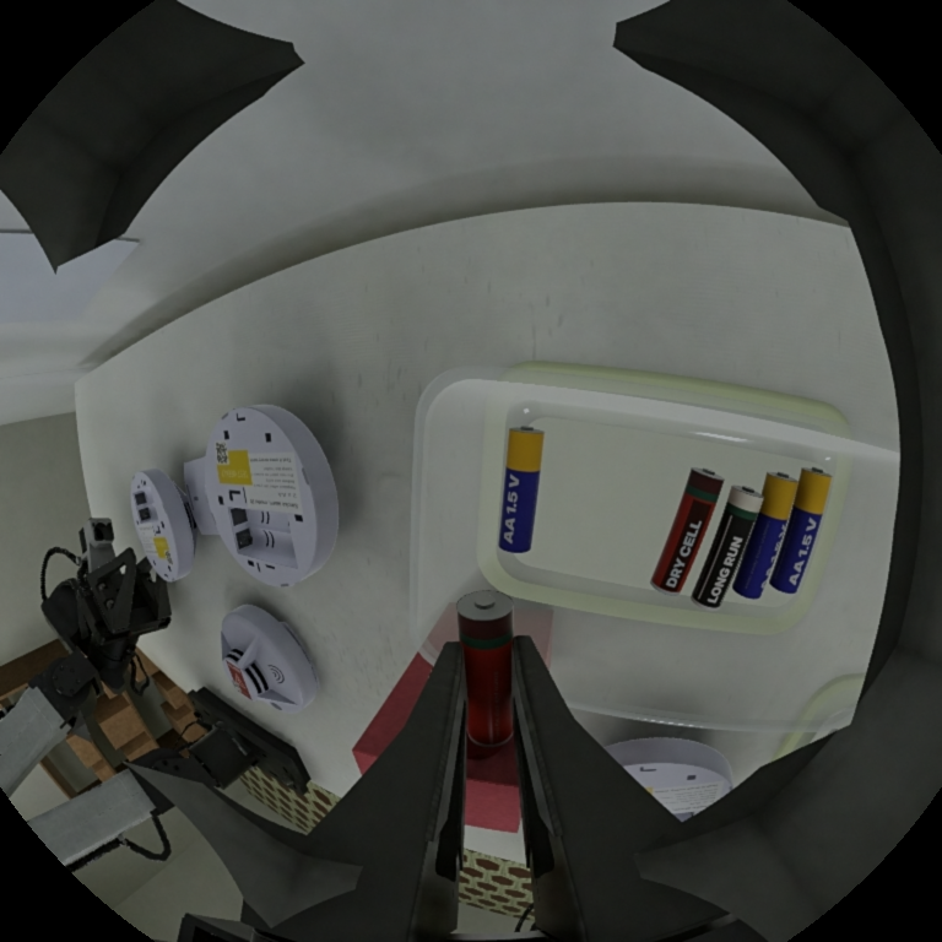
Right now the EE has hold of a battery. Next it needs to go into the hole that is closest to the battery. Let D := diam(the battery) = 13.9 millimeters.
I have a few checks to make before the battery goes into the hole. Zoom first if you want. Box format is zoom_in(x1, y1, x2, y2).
zoom_in(350, 560, 580, 790)
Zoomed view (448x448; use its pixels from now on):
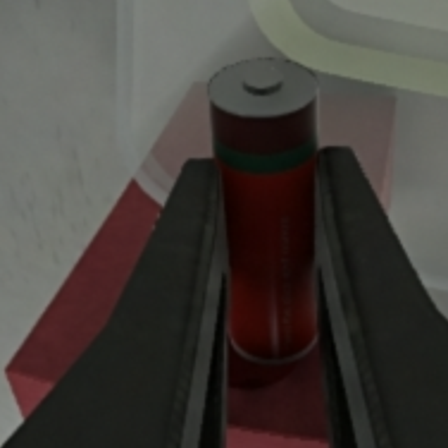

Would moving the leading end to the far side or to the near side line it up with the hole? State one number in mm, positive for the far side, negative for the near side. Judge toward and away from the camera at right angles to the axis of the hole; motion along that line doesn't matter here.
-2.7

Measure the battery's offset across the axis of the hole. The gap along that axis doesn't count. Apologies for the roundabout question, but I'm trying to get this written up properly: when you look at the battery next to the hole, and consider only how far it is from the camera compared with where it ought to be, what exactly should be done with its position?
Move it closer to the camera

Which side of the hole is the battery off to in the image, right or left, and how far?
Right, 4.3 mm

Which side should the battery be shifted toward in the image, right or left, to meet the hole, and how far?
Left, 4.3 mm
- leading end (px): [274, 332]
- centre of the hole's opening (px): [247, 349]
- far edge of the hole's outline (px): [246, 312]
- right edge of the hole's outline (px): [301, 346]
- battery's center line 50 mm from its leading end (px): [262, 78]
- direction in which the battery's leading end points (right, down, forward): [0.05, 0.97, 0.22]
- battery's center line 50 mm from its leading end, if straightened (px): [264, 73]
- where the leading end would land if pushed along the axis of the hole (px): [274, 335]
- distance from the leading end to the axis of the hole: 5.0 mm
